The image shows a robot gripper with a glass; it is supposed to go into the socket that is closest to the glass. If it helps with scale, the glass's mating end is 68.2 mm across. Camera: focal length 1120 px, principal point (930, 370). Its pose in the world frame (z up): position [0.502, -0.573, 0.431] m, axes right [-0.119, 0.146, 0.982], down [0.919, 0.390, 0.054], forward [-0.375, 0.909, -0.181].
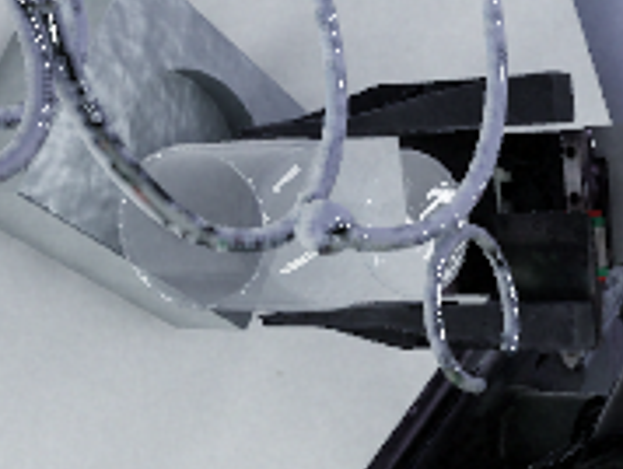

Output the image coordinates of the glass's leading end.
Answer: (198, 228)
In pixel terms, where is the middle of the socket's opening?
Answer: (197, 157)
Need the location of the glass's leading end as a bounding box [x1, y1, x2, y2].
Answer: [117, 144, 268, 309]
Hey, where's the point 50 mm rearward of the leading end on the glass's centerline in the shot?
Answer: (291, 226)
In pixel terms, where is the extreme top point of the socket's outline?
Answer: (191, 68)
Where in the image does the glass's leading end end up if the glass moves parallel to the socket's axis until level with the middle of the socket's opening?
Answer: (187, 227)
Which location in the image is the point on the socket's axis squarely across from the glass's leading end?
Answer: (207, 157)
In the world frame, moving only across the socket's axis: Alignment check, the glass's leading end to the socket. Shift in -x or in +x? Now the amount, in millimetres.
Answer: -x, 28.7 mm
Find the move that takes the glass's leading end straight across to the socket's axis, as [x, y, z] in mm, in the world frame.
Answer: [-28.7, -8.9, 0.0]
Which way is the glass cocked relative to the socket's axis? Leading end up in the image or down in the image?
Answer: down
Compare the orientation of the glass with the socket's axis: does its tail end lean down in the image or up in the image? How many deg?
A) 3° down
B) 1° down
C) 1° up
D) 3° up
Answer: D
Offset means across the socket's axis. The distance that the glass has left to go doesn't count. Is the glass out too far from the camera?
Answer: No
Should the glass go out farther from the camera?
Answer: Yes
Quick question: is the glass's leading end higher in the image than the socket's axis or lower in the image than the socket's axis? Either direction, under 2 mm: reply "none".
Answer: lower
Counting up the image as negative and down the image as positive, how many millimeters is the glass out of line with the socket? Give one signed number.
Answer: +29.2 mm
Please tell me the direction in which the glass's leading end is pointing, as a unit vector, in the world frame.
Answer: [-0.02, 0.13, -0.99]
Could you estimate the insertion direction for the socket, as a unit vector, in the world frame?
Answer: [0.00, 0.00, -1.00]
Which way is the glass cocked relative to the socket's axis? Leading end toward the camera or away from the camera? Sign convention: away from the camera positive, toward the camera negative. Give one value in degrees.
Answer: 7
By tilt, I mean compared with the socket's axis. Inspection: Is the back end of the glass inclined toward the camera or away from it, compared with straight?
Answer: The back end is inclined 7° toward the camera.
